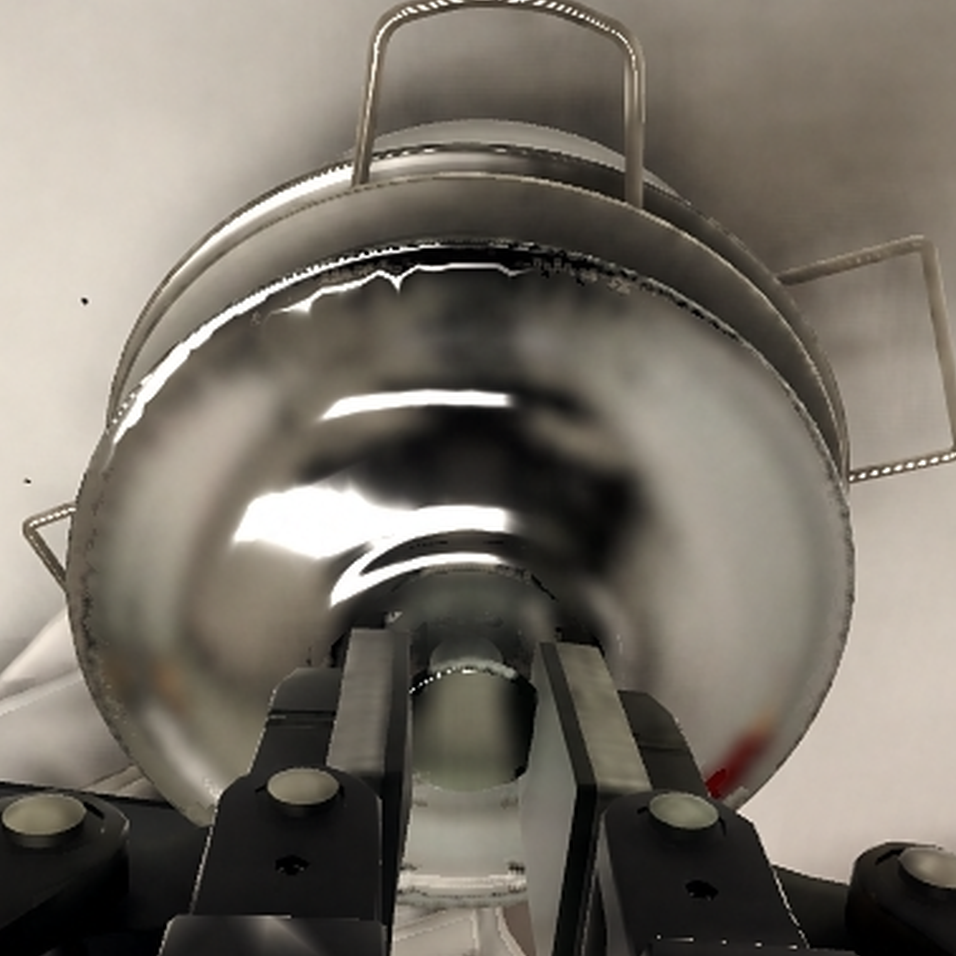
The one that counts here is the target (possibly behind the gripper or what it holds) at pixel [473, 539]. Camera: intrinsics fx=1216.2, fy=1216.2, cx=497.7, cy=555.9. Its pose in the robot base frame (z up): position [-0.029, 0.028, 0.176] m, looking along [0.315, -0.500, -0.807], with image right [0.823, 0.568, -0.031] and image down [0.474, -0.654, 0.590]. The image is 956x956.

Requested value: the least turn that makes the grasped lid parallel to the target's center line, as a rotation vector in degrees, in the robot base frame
[7, 0, 0]
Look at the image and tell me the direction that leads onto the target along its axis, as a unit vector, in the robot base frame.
[0.00, 0.00, -1.00]
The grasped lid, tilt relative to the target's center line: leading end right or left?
Left
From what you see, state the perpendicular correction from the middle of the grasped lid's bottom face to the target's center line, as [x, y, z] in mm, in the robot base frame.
[-0.6, 1.3, 0.0]
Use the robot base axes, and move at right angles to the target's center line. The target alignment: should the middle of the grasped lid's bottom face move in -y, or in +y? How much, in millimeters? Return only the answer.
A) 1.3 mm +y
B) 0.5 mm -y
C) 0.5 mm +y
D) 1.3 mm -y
A
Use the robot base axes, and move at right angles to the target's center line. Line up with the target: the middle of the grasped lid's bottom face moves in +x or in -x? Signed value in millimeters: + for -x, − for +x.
0.6
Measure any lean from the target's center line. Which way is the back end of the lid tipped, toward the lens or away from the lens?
Toward the lens
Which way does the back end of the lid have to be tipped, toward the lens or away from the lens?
Away from the lens
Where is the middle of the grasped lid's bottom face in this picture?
(465, 625)
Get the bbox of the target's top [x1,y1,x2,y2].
[107, 175, 845, 793]
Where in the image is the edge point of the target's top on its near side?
(503, 174)
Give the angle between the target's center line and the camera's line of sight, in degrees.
35.5°
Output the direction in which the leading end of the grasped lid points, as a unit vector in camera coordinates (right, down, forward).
[-0.04, -0.50, 0.86]
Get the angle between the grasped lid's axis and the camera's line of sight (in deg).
33.3°
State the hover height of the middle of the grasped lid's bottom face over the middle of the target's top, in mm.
16.4 mm
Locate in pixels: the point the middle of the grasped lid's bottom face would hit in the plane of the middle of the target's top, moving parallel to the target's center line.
(471, 547)
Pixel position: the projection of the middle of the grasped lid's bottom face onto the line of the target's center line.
(467, 616)
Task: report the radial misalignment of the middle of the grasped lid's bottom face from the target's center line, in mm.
1.4 mm
